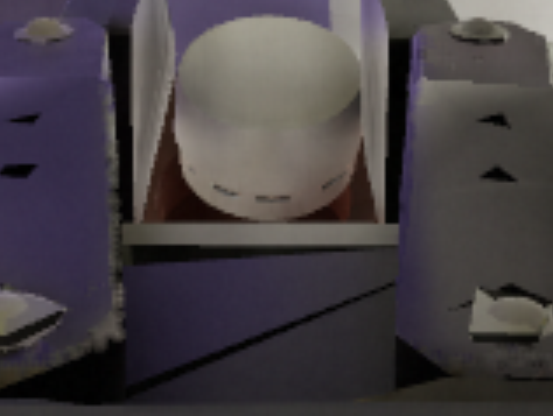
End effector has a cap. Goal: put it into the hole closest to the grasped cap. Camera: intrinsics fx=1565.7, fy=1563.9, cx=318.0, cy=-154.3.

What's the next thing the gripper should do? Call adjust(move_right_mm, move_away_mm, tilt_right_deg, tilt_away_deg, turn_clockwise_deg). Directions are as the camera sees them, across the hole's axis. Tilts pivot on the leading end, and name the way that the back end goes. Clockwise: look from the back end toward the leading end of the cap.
adjust(-1.6, -3.3, 0, -1, 0)
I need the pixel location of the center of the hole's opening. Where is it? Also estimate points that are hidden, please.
(253, 194)
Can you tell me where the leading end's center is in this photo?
(267, 159)
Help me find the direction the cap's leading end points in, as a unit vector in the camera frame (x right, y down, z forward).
[-0.04, 0.86, 0.51]
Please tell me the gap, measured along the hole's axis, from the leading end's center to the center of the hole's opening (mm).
2.6 mm
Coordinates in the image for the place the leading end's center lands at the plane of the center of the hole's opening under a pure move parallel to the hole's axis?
(267, 175)
